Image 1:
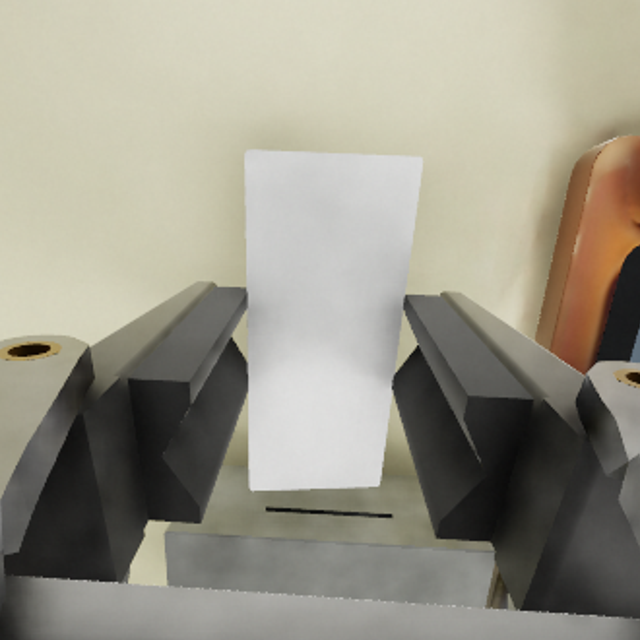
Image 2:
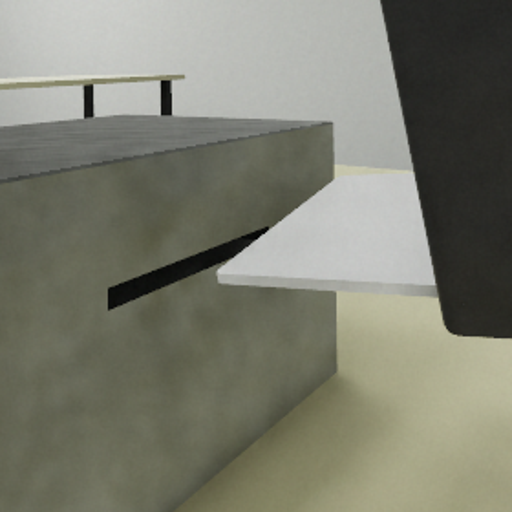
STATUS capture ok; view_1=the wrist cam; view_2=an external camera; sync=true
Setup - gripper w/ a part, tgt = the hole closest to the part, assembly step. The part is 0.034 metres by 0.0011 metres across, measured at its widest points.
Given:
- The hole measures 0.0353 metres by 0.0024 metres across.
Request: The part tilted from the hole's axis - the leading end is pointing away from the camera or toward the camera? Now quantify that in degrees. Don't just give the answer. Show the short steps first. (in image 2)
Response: If it were straight, the part would be seen about 63° from end-on
It's seen about 61° from end-on
Its rear end leans 63 - 61 = 2° toward the camera, so its leading end points away from the camera
Answer: away, 2°

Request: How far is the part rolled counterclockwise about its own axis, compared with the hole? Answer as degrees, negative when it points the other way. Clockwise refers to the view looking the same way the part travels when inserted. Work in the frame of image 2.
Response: +10

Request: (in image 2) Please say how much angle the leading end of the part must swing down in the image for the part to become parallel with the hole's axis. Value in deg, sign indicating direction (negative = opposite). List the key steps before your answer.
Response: Leading end at [286, 221]
10 mm back along its center line: [364, 221]
If it were straight, that would be at [364, 231]
The difference has a component of 9.6 px up in the image
At about 8.83 px/mm, that's 9.6 / 8.83 = 1.1 mm
Its rear end leans asin(1.1 / 10) = 6° that way, so its leading end points down in the image
Answer: -6

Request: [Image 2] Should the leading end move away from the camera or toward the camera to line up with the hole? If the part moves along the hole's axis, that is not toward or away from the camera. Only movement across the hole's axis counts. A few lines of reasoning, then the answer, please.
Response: Image 2: leading end at [286, 221], hole at [200, 261]
Image 1: leading end at [315, 487], hole at [328, 512]
Let g be the gap along the axis, d the offset away from image 2's camera, and s the offset downward in image 2
s ≈ -6.5 mm
In image 2 it looks 9.7 mm out along the axis: 0.84 g + 0.55 d + 0.02 s = 9.7
In image 1 it looks -3.9 mm across the axis (right is positive): -0.97 d + 0.23 s = -3.9
Solving: g = 10.1 mm, d = 2.5 mm
Answer: toward
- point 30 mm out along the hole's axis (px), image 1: [335, 408]
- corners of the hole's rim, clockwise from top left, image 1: [265, 506], [392, 514], [393, 518], [264, 511]
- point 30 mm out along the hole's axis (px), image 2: [442, 305]
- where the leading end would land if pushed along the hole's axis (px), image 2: [217, 212]
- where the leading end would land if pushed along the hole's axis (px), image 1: [313, 521]

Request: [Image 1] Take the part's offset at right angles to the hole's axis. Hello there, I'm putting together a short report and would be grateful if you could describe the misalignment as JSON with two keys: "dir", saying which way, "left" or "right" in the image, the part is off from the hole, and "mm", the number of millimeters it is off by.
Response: {"dir": "left", "mm": 4.0}

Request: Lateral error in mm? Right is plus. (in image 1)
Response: -4.0 mm
